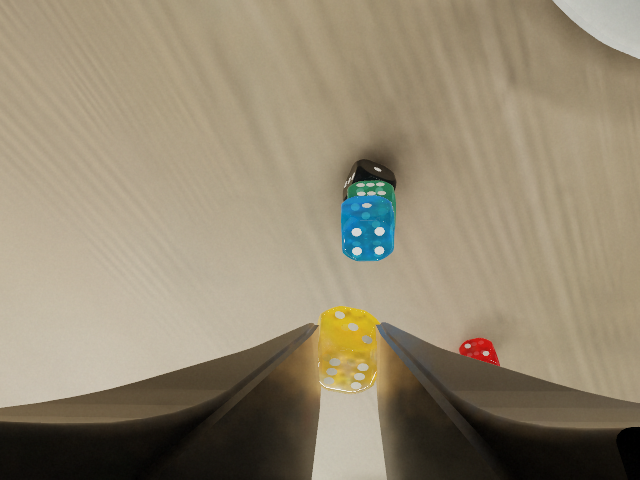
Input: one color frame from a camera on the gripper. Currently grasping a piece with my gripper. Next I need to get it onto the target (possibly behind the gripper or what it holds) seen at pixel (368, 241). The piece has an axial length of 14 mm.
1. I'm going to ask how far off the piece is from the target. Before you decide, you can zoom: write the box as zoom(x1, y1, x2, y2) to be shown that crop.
zoom(240, 180, 480, 420)
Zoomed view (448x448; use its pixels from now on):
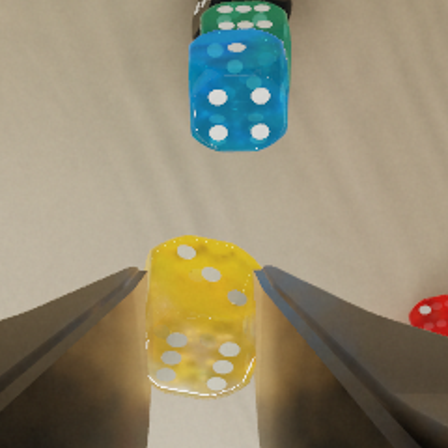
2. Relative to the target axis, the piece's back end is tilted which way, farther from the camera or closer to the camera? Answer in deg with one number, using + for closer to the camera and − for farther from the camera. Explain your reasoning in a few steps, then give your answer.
If it were straight, the piece would be seen about 43° from end-on
It's seen about 44° from end-on
Its back end leans 44 - 43 = 1° farther from the camera, so its leading end points closer to the camera
=> -1
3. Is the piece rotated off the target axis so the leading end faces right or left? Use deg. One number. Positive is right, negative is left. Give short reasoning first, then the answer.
Leading end at (197, 274)
10 mm back along its center line: (197, 335)
If it were straight, that would be at (198, 334)
The difference has a component of 1.2 px left
At about 8.58 px/mm, that's 1.2 / 8.58 = 0.1 mm
Its back end leans asin(0.1 / 10) = 1° that way, so its leading end points right
=> 1
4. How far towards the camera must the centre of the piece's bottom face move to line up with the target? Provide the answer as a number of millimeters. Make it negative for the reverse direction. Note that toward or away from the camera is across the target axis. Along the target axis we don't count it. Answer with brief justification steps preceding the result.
Leading end at (197, 274), target at (239, 114)
Gap along the axis ≈ 20.6 mm
Pushed straight on, it lands at (196, 177)
Its miss has a component of 60.3 px farther from the camera
Scale that way ≈ 5.72 px/mm
Offset = 60.3 / 5.72 = 10.5 mm
=> 10.5
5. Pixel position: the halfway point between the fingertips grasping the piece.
(194, 297)
